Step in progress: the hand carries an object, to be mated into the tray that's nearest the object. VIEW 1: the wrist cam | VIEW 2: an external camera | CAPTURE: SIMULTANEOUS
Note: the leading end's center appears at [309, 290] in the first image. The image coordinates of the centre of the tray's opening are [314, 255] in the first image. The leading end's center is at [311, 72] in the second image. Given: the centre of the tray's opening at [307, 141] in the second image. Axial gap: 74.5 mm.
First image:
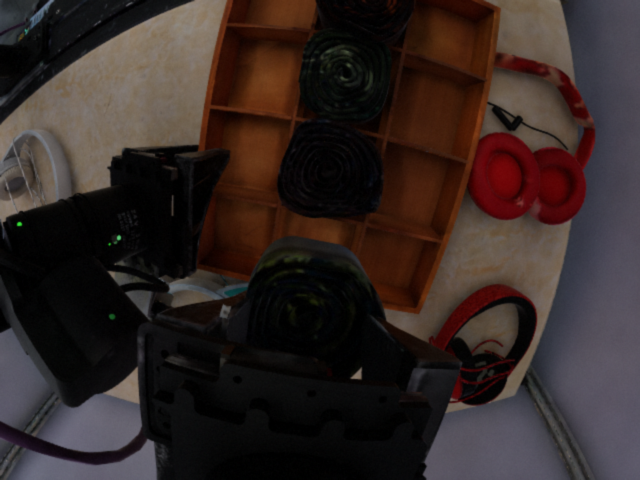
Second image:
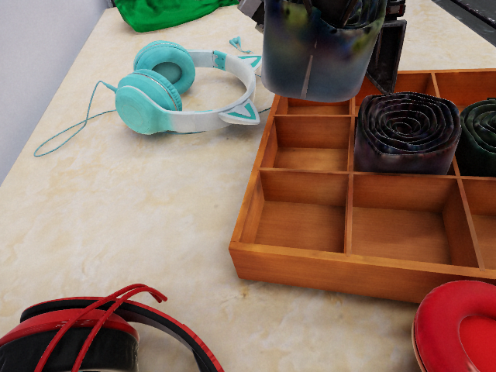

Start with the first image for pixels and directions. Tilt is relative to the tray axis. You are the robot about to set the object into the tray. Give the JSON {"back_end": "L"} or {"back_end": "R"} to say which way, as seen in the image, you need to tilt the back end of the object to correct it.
{"back_end": "L"}

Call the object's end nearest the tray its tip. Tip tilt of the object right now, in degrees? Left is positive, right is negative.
+3°

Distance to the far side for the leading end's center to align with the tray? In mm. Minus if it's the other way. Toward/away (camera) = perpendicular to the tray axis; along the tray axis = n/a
5.1

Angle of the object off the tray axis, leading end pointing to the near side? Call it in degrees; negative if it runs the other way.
-11

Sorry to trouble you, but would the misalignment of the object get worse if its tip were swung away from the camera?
Yes
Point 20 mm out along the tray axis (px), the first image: [312, 264]
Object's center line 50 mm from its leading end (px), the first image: [308, 320]
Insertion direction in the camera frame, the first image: [0.06, -0.37, 0.93]
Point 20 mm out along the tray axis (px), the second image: [307, 124]
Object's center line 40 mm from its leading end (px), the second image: [321, 24]
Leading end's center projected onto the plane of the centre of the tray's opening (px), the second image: [312, 141]
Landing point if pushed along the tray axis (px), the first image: [316, 250]
